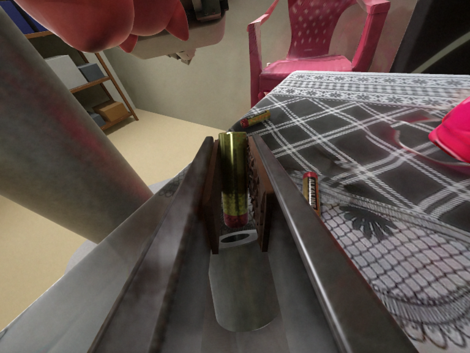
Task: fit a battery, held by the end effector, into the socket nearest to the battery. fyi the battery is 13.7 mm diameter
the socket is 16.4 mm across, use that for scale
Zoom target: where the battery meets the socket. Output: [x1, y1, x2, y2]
[170, 160, 310, 300]
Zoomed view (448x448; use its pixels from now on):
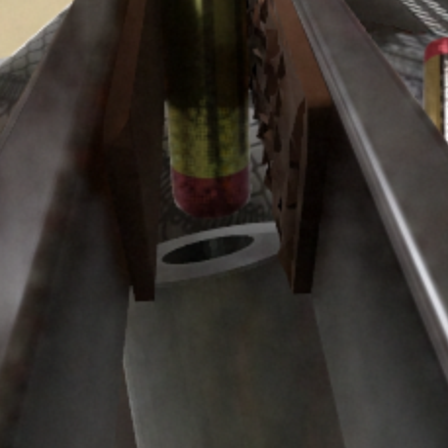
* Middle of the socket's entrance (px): [207, 248]
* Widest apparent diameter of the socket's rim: 95 px
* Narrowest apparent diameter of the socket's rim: 20 px
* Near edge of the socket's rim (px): [209, 259]
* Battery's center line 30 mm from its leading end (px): [204, 40]
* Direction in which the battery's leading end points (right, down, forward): [0.04, 0.97, 0.25]
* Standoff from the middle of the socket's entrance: 6.7 mm
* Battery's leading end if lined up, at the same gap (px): [200, 209]
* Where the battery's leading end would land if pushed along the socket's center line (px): [220, 246]
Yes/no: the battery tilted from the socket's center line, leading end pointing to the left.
Yes
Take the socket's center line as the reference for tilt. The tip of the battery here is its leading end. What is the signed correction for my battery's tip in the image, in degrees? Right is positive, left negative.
8°
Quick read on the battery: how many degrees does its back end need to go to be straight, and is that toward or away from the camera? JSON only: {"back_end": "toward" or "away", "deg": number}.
{"back_end": "away", "deg": 24}
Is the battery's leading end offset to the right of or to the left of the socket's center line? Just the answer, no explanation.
Right
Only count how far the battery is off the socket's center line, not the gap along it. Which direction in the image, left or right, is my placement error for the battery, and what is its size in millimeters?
Right, 2.2 mm
